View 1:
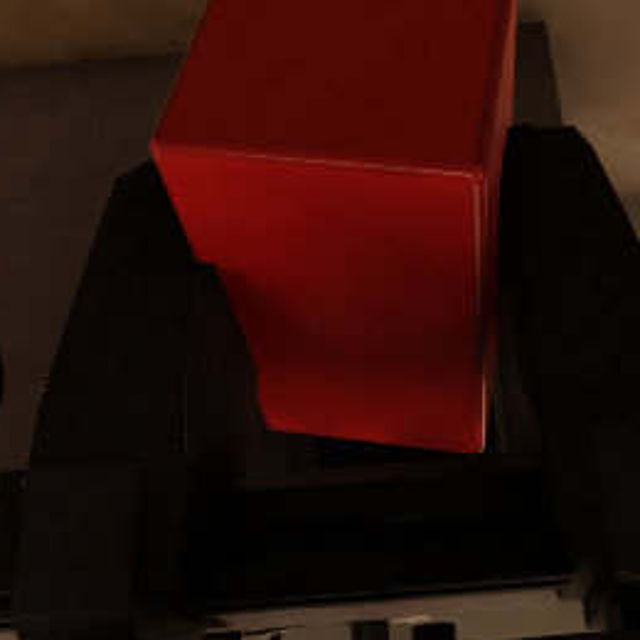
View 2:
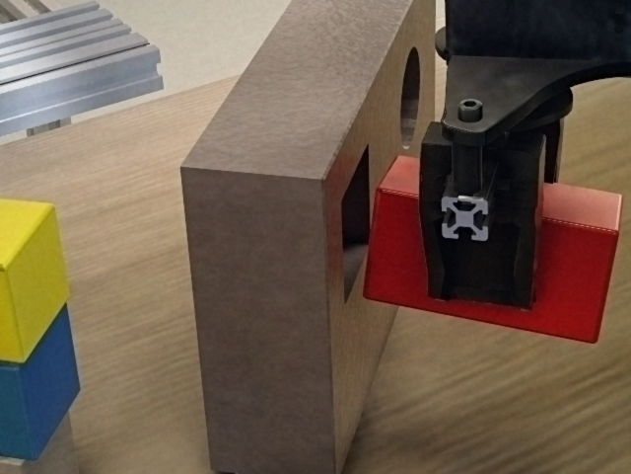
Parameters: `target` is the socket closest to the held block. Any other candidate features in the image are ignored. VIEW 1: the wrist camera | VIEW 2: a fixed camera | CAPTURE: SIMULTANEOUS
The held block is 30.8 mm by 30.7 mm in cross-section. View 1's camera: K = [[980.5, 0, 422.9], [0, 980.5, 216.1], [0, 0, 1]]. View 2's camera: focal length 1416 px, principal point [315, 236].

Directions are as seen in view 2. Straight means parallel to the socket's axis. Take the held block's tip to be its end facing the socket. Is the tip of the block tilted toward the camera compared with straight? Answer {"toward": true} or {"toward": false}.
{"toward": true}
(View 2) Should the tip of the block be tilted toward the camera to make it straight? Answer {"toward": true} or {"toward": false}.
{"toward": false}
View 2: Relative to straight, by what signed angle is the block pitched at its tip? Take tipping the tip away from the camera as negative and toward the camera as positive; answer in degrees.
+2°
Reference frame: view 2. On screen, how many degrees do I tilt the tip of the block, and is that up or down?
5°, down
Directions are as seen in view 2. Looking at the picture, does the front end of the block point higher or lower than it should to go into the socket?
higher
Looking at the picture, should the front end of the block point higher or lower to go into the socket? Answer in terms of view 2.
lower
